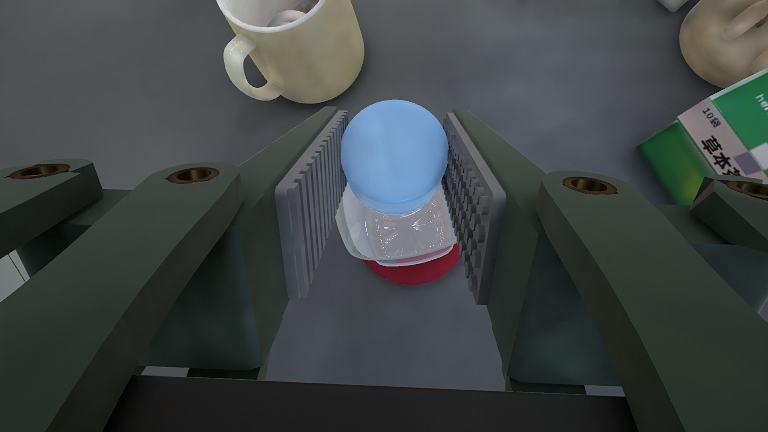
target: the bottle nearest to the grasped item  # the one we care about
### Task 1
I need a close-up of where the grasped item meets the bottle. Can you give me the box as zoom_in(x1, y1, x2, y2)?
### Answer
zoom_in(310, 70, 480, 240)
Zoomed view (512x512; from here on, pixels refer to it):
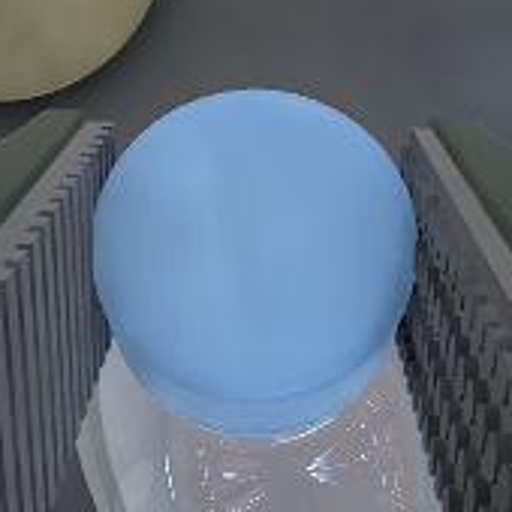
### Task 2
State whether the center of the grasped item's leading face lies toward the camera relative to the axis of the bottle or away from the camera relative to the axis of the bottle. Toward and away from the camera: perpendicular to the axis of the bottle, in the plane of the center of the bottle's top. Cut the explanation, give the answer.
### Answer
Toward
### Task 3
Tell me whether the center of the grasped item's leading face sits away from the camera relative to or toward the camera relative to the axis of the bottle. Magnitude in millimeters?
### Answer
Toward, 1.9 mm
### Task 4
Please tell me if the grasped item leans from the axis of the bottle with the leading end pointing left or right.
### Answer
Left
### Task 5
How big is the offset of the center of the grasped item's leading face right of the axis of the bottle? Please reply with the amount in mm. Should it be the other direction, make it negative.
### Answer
0.1
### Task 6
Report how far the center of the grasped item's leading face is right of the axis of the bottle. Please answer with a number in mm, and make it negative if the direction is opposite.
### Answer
0.1
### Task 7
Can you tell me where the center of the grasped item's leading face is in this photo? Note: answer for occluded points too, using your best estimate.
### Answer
[253, 297]
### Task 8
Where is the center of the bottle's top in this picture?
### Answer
[257, 315]
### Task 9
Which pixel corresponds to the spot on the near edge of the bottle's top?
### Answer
[291, 448]
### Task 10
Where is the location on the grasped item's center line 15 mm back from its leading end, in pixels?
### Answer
[253, 252]
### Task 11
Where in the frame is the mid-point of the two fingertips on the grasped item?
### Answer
[255, 229]
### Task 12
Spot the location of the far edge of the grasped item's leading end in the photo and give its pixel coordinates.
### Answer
[220, 165]
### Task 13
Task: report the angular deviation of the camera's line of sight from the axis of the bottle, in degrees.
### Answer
16 degrees
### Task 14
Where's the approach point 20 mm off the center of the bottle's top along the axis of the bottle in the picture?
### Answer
[244, 263]
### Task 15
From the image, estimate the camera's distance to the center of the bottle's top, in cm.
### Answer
13.7 cm
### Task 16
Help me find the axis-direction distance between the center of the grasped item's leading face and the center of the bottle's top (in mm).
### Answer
13.9 mm
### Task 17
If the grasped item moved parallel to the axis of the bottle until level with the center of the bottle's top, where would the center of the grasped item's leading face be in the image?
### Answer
[262, 330]
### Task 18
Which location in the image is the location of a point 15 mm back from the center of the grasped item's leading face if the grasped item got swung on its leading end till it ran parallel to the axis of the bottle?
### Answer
[242, 252]
